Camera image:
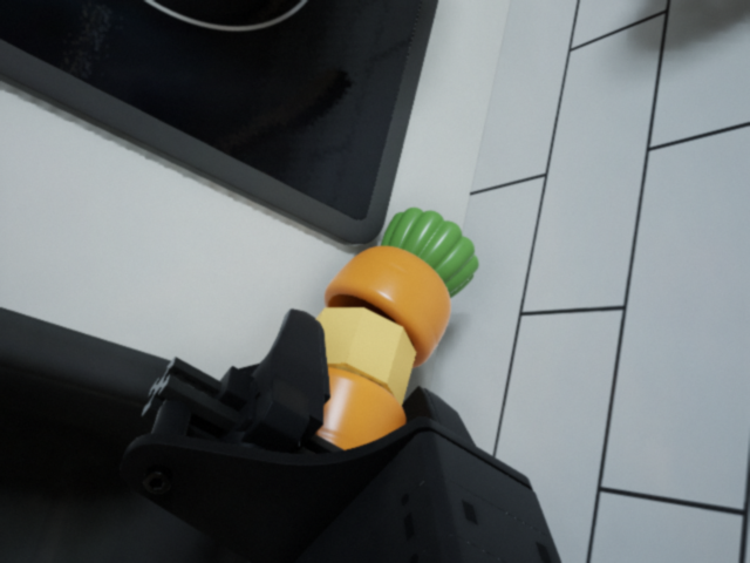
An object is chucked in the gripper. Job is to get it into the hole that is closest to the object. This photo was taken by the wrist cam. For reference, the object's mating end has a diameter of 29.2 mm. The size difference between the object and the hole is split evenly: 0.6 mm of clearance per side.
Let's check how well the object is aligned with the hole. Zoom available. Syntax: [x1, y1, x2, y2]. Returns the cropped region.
[210, 260, 460, 510]
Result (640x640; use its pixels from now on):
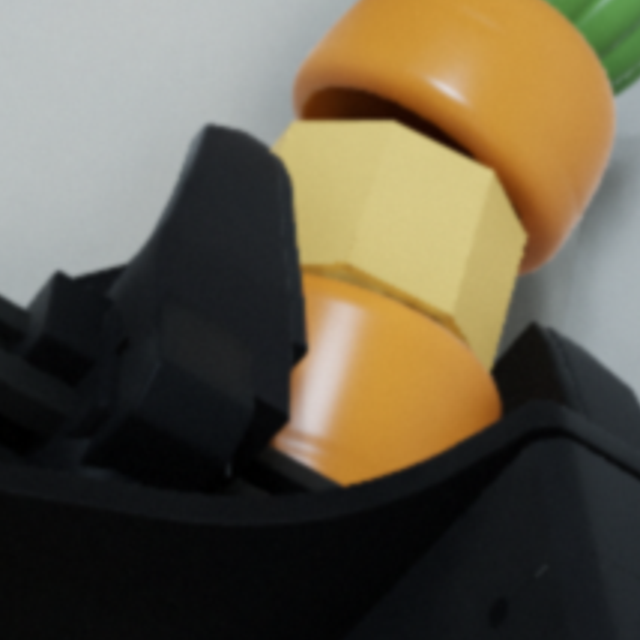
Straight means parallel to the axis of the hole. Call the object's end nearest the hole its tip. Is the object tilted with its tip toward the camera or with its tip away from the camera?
It's tilted 9° with its tip away from the camera.
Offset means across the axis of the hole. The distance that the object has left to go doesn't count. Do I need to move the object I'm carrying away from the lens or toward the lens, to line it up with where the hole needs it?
I need to move it away from the lens.
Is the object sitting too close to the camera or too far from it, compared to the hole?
Too close
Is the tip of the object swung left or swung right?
It's swung left.
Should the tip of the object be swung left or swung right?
It should be swung right.
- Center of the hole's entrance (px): x=411, y=180
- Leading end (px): x=389, y=201
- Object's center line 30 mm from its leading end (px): x=310, y=442
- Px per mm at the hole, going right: 8.7
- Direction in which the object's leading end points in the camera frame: [0.26, -0.77, 0.59]
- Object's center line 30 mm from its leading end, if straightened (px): x=230, y=414
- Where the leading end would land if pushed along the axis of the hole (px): x=416, y=165
